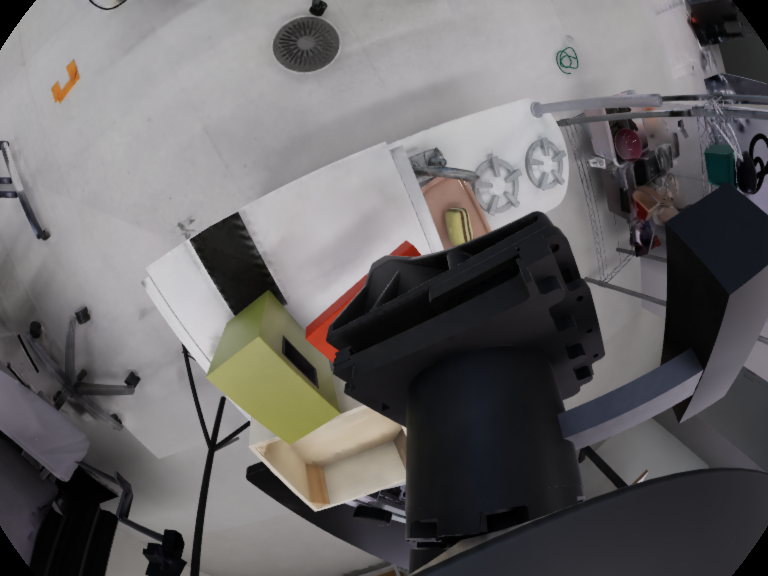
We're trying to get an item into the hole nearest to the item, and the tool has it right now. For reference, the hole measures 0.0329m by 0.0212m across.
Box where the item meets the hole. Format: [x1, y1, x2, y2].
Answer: [250, 310, 350, 410]
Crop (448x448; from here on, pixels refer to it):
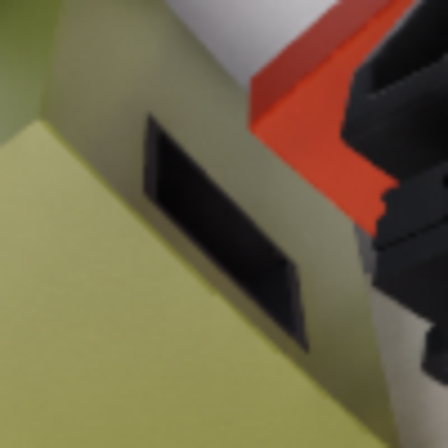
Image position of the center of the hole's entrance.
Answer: [226, 232]
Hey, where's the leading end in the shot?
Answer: [311, 160]
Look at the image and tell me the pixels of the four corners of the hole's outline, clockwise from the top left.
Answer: [158, 129], [286, 259], [296, 336], [156, 200]
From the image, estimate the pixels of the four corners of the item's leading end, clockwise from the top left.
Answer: [247, 79], [369, 187], [376, 242], [245, 130]
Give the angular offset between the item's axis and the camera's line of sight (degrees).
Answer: 70 degrees
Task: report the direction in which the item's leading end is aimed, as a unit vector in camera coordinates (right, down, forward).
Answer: [-0.76, 0.65, 0.07]
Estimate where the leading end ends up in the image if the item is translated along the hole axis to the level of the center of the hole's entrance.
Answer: [214, 228]
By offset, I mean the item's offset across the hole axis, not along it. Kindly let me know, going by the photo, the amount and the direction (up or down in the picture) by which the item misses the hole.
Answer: Up, 1.6 mm
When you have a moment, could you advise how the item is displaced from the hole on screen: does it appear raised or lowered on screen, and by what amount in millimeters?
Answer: Raised, 1.6 mm
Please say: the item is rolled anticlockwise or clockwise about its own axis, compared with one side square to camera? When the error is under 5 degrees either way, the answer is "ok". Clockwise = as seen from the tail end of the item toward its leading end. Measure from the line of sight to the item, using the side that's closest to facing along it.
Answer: anticlockwise
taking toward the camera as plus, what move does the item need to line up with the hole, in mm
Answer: -3.4 mm
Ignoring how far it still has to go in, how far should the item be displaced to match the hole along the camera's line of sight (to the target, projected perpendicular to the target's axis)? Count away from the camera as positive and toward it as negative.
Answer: +3.4 mm
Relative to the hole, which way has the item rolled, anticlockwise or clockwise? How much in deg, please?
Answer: clockwise, 2 degrees
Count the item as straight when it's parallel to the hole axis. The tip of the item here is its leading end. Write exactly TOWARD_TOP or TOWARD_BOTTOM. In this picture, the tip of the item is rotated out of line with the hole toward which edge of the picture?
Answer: TOWARD_BOTTOM
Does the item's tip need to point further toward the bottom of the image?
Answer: No
